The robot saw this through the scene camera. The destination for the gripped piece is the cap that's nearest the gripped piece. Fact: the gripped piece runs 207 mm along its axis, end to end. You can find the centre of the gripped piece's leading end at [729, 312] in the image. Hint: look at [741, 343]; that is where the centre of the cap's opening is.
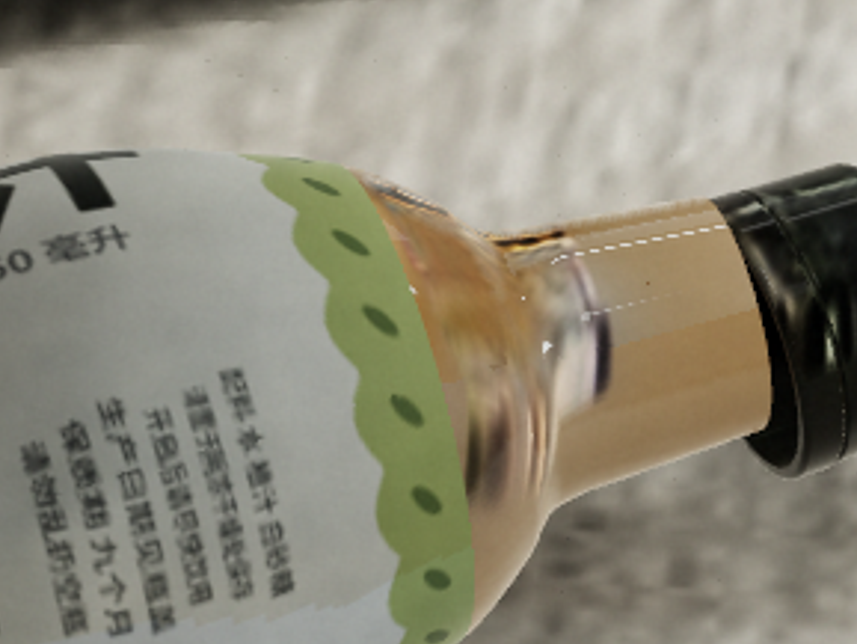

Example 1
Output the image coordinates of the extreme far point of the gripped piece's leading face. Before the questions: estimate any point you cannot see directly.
[702, 323]
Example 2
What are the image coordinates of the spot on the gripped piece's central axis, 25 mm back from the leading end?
[510, 372]
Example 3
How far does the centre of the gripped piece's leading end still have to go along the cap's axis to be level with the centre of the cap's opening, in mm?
2.0 mm
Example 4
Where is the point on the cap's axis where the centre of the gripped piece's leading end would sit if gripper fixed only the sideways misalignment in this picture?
[724, 349]
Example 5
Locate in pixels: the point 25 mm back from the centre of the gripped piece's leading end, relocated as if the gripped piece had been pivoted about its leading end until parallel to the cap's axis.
[518, 388]
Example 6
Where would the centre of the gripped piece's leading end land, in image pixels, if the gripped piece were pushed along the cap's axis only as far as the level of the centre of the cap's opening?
[746, 306]
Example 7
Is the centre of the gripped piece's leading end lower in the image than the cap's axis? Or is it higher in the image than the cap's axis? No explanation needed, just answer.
higher
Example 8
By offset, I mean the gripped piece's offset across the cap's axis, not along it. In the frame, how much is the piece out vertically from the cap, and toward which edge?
3.5 mm, toward the top edge
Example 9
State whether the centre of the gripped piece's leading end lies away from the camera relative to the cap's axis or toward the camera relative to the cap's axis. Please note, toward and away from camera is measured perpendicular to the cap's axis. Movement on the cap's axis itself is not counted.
toward
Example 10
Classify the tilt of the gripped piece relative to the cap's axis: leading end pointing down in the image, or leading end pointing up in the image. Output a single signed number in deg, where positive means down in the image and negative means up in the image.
4
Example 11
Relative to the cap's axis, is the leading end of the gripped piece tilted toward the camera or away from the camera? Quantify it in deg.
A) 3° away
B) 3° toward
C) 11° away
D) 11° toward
B
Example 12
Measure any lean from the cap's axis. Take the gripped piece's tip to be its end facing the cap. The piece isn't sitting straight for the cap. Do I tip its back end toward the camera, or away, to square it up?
Toward
